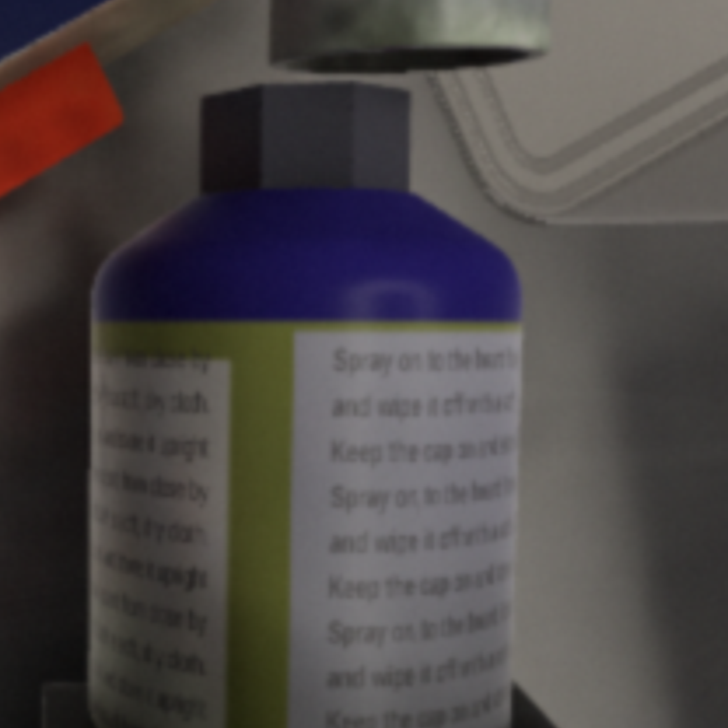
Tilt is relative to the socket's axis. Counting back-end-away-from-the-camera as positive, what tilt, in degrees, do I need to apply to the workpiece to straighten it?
6 degrees
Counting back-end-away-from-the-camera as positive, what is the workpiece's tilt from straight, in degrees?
-6 degrees
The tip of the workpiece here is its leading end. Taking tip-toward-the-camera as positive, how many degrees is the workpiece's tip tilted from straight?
-6 degrees
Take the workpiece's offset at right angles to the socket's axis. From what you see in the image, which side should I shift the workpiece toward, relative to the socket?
The right
